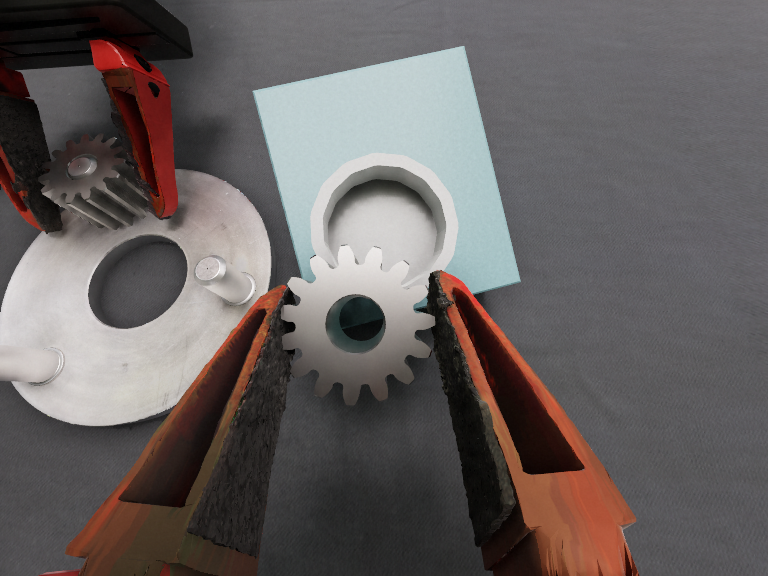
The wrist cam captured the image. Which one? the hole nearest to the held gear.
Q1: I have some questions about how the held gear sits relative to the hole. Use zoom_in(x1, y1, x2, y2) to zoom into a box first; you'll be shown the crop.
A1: zoom_in(110, 126, 560, 576)
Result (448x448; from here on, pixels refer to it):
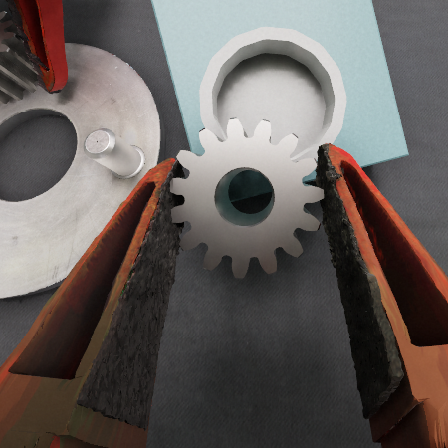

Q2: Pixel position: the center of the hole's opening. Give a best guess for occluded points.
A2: (274, 101)

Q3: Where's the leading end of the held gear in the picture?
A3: (250, 191)

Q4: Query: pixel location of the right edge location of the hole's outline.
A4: (335, 101)

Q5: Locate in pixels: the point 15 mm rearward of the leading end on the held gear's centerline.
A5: (247, 194)

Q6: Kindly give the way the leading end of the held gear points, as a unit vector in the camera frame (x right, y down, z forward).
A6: [-0.01, 0.04, 1.00]

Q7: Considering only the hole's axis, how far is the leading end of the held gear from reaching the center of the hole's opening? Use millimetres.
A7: Hard to tell when looking along the axis: roughly 0 to 11 mm. A side view would settle it.

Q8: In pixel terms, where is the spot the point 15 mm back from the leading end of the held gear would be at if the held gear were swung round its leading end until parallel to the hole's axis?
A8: (250, 197)

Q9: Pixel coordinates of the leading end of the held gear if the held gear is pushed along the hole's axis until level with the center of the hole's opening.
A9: (250, 189)

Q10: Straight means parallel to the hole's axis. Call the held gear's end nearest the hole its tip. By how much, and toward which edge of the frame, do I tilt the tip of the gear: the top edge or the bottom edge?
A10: 3° toward the top edge

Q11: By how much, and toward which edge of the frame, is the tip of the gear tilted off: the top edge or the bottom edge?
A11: 3° toward the bottom edge

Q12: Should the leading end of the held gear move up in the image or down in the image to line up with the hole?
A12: Up

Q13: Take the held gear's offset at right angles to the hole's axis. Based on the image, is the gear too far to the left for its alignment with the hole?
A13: Yes

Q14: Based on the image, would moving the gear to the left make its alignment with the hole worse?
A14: Yes

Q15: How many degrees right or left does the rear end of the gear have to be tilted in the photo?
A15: 3° right.

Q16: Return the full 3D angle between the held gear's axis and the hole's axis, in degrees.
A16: 5
